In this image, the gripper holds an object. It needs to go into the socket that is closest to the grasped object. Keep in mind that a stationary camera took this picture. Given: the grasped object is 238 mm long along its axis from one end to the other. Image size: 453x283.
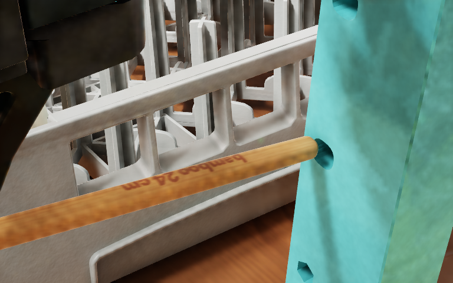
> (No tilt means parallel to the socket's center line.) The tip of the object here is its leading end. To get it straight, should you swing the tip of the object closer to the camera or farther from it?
closer
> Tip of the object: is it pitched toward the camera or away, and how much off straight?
Away, 7°
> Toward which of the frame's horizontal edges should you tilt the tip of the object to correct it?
Toward the top edge
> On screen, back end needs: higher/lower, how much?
Lower, 6°
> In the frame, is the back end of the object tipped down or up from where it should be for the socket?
up
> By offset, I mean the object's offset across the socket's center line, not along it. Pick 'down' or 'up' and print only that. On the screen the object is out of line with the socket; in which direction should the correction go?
down
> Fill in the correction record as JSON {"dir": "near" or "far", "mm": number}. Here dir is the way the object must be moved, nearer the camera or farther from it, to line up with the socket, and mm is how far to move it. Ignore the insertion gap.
{"dir": "near", "mm": 2.1}
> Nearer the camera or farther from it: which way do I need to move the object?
Nearer the camera.
